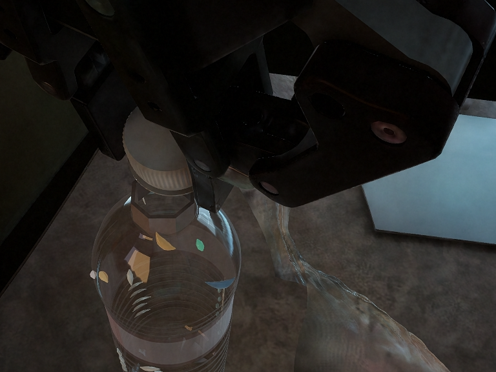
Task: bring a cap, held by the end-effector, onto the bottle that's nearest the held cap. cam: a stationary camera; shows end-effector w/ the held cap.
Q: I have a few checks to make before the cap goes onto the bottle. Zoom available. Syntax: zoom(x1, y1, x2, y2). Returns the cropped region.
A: zoom(90, 60, 270, 240)
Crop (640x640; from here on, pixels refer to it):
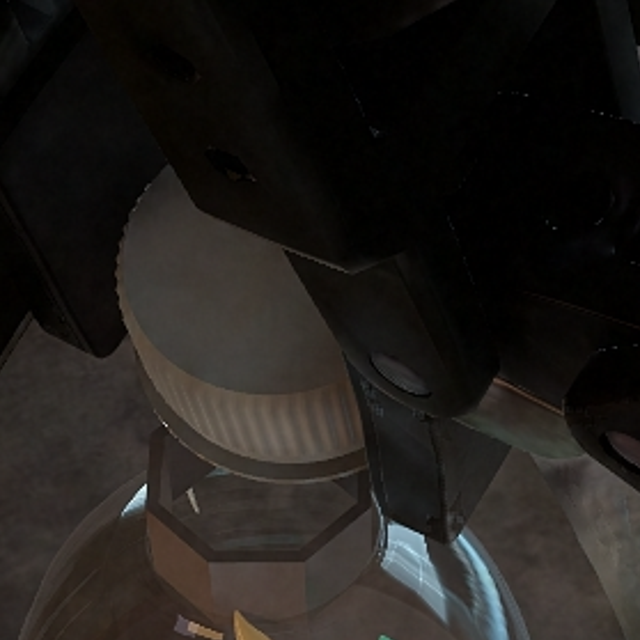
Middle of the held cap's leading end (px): (301, 331)
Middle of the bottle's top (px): (260, 469)
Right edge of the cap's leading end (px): (465, 315)
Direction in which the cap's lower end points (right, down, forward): [0.00, 0.38, 0.93]
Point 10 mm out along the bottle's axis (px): (255, 410)
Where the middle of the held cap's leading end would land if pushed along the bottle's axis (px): (307, 483)
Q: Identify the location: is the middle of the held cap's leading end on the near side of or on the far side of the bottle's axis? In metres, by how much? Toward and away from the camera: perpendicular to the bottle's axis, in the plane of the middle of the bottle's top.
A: 0.002 m to the near side
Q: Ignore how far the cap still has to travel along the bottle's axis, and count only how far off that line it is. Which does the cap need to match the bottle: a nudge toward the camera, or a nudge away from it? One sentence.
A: It needs a nudge away from the camera.
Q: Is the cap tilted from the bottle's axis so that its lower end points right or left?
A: Right
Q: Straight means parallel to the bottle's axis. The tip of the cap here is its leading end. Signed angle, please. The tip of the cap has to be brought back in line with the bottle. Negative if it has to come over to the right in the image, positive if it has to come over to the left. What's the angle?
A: 6.5°
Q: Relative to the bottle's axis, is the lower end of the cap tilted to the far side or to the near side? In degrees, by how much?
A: 13.5 degrees to the far side
